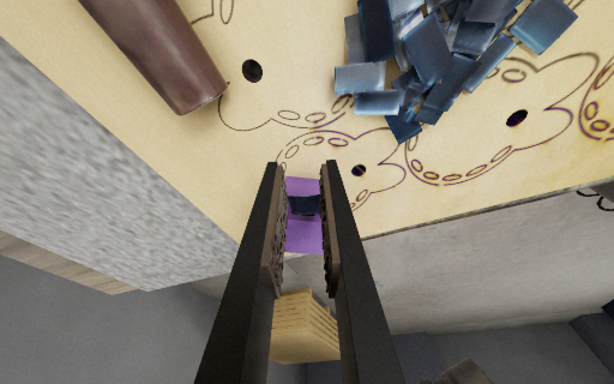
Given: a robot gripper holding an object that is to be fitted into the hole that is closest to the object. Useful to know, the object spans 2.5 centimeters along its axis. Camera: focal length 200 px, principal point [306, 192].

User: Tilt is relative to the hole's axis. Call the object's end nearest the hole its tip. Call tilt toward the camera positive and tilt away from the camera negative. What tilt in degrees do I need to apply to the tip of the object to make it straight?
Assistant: +24°
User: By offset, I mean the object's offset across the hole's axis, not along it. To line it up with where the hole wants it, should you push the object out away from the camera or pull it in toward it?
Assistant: Push out
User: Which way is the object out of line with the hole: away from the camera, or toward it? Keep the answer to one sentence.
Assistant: It is out of line toward the camera.
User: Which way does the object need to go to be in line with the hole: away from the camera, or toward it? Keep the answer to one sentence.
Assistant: It needs to go away from the camera.
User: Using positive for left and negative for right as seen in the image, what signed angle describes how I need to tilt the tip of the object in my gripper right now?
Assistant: 7°
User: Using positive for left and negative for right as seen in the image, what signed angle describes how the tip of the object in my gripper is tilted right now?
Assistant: -7°
